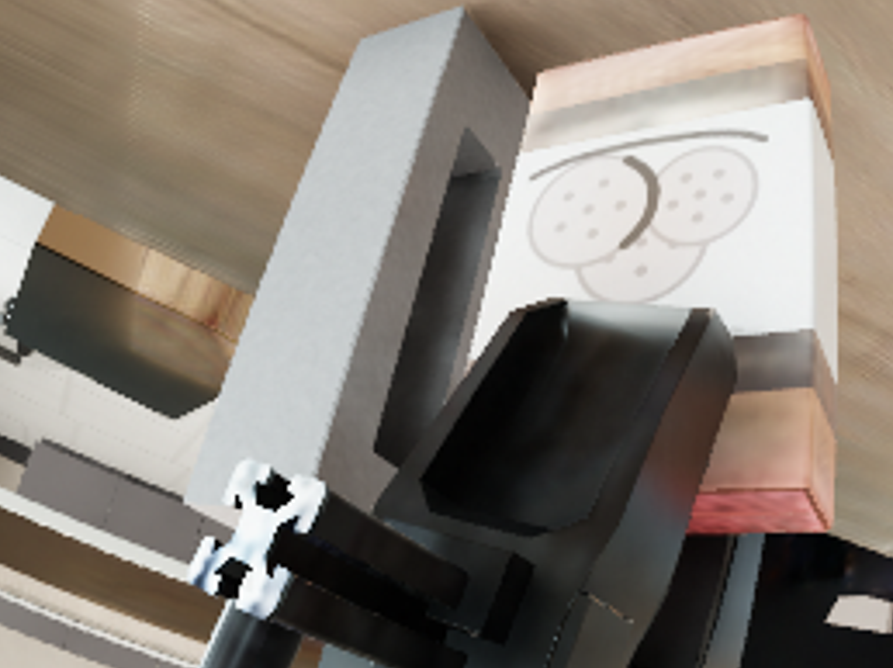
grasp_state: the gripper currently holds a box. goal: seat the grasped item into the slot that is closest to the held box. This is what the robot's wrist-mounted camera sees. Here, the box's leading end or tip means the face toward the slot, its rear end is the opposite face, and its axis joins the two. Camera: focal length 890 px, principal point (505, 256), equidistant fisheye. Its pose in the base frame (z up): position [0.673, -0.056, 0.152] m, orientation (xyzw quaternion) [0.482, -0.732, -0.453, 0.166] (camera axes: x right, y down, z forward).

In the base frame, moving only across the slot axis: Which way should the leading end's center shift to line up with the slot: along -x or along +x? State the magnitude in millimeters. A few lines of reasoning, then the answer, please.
Move down in the image ≈ 1.0 mm, along [-0.59, 0.00, 0.81]
Move farther from the camera ≈ 30.4 mm, along [-0.81, 0.00, -0.59]
x: 1.0 × -0.59 + 30.4 × -0.81 = -25.2 mm
Answer: -x, 25.2 mm
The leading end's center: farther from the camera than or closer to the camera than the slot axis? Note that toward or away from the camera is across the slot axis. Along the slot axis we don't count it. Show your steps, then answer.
Leading end at (518, 276), slot at (445, 291)
Gap along the axis ≈ 34.4 mm
Pushed straight in, it lands at (346, 298)
Its miss has a component of 98.4 px closer to the camera
Scale that way ≈ 3.24 px/mm
Offset = 98.4 / 3.24 = 30.4 mm
Answer: closer
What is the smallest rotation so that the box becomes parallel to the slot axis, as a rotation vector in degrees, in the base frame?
[0, 0, 1]
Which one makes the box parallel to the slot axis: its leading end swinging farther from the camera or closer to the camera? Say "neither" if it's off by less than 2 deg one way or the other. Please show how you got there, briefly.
Leading end at (518, 276)
30 mm back along its center line: (708, 251)
If it were straight, that would be at (707, 250)
The difference has a component of 0.8 px farther from the camera
At about 2.14 px/mm, that's 0.8 / 2.14 = 0.4 mm
Its rear end leans asin(0.4 / 30) = 1° that way, so its leading end points closer to the camera
Answer: neither
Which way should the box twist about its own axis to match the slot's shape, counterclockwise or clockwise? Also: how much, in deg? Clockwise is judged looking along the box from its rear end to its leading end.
counterclockwise, 1 deg
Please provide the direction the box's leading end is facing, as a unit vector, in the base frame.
[0.01, 1.00, 0.00]
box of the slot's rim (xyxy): [371, 122, 502, 486]
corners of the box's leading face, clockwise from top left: (538, 67), (576, 127), (493, 532), (434, 491)
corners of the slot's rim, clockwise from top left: (465, 122), (502, 169), (424, 486), (371, 451)
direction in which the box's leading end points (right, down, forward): [-0.86, 0.12, 0.49]
